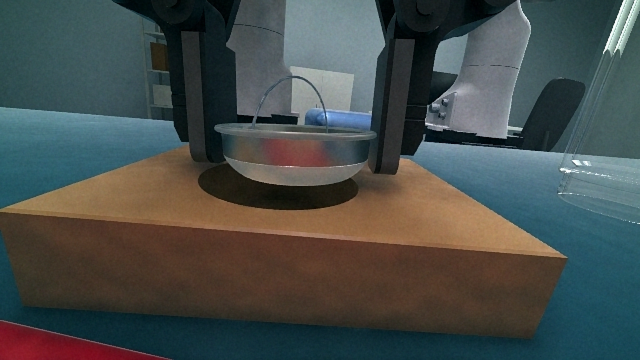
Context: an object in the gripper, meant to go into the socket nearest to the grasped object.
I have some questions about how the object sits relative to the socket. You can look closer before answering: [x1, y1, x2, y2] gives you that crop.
[120, 0, 460, 340]
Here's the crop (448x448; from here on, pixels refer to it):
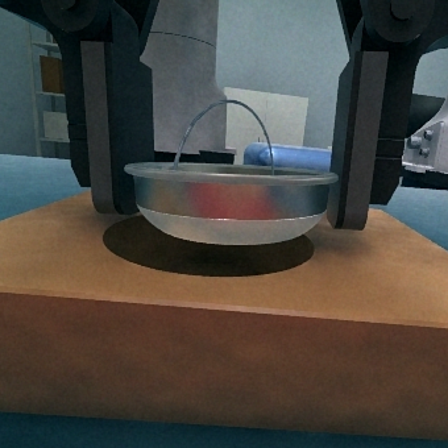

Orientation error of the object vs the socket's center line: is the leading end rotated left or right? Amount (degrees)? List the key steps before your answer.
Leading end at (233, 227)
30 mm back along its center line: (236, 106)
If it were straight, that would be at (242, 105)
The difference has a component of 6.0 px left
At about 4.22 px/mm, that's 6.0 / 4.22 = 1.4 mm
Its upper end leans asin(1.4 / 30) = 3° that way, so its leading end points right
Answer: Right, 3°

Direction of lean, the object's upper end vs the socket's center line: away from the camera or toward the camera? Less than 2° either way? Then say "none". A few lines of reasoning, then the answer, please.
If it were straight, the object would be seen about 74° from end-on
It's seen about 78° from end-on
Its upper end leans 78 - 74 = 4° away from the camera, so its leading end points toward the camera
Answer: Away

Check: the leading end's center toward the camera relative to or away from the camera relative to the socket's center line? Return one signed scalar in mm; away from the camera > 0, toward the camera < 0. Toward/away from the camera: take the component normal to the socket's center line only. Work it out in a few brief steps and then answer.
Leading end at (233, 227), socket at (213, 234)
Gap along the axis ≈ 2.0 mm
Pushed straight in, it lands at (232, 235)
Its miss has a component of 1.2 px away from the camera
Scale that way ≈ 1.13 px/mm
Offset = 1.2 / 1.13 = 1.1 mm
Answer: 1.1
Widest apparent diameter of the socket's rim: 212 px
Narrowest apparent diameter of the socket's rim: 65 px
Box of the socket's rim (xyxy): [103, 210, 314, 276]
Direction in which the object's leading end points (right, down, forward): [-0.05, 0.97, 0.24]
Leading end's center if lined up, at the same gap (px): (214, 227)
